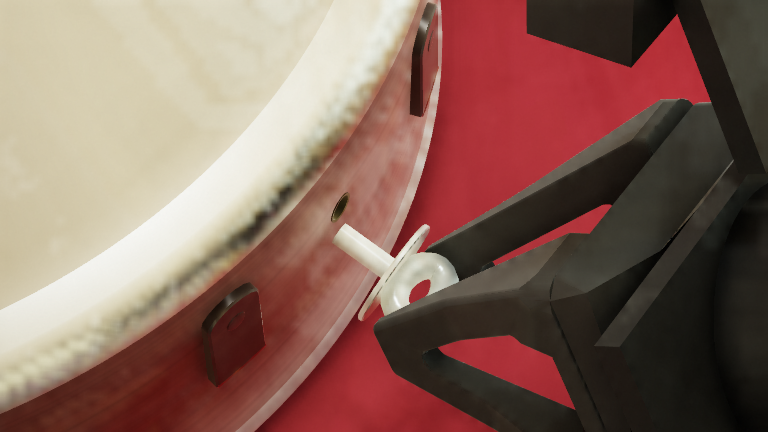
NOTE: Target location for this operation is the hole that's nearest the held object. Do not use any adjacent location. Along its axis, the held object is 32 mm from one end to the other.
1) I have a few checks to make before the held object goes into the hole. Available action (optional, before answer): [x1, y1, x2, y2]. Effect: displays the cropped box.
[250, 140, 470, 360]
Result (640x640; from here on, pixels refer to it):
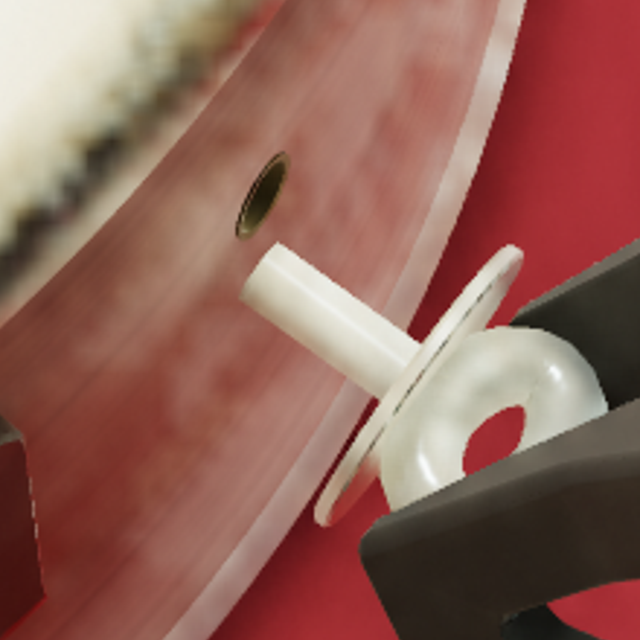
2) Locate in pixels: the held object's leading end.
x=258, y=270
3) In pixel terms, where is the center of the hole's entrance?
x=265, y=197
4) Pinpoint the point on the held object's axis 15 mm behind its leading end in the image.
x=409, y=379
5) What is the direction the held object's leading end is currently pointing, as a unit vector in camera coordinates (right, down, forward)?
[-0.81, -0.58, 0.09]
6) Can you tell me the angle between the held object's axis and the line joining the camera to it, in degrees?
84°
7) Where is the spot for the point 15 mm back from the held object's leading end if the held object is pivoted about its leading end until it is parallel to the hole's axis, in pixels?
x=418, y=355
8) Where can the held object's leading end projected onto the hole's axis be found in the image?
x=294, y=212
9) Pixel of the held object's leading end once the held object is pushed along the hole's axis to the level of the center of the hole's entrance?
x=229, y=255
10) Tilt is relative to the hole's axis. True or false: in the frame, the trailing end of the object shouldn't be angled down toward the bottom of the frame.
True
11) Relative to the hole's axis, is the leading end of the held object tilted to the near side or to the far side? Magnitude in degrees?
near side, 9°
